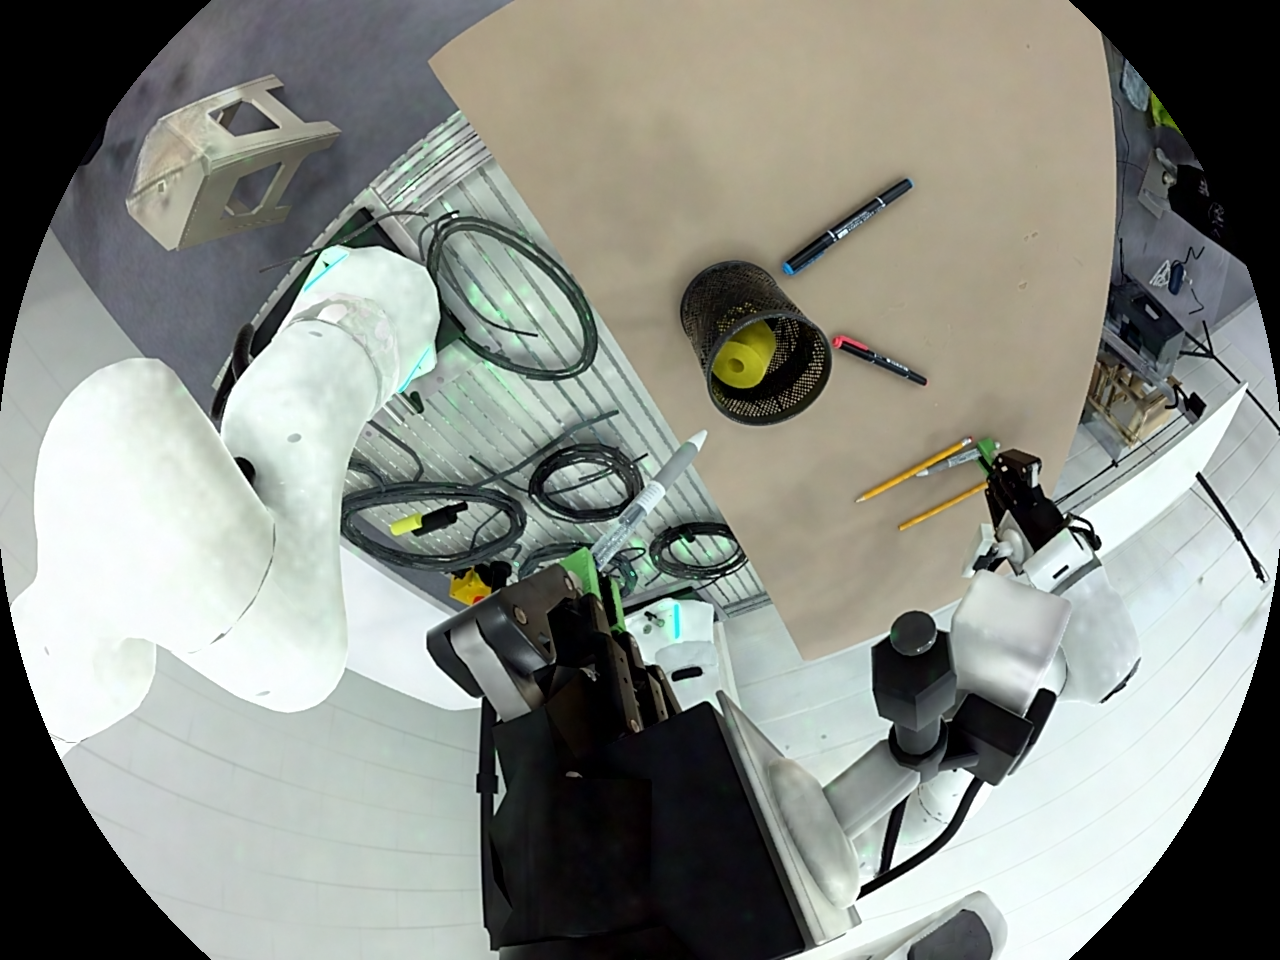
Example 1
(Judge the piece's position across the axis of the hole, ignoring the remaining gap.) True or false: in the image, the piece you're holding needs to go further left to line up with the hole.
True
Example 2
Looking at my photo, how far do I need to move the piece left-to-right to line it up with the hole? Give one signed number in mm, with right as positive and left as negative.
-2.9 mm
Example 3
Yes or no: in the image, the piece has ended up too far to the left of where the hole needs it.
No
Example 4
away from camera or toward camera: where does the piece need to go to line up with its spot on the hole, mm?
toward camera, 3.7 mm
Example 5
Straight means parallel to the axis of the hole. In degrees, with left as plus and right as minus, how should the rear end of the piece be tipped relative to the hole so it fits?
-9°
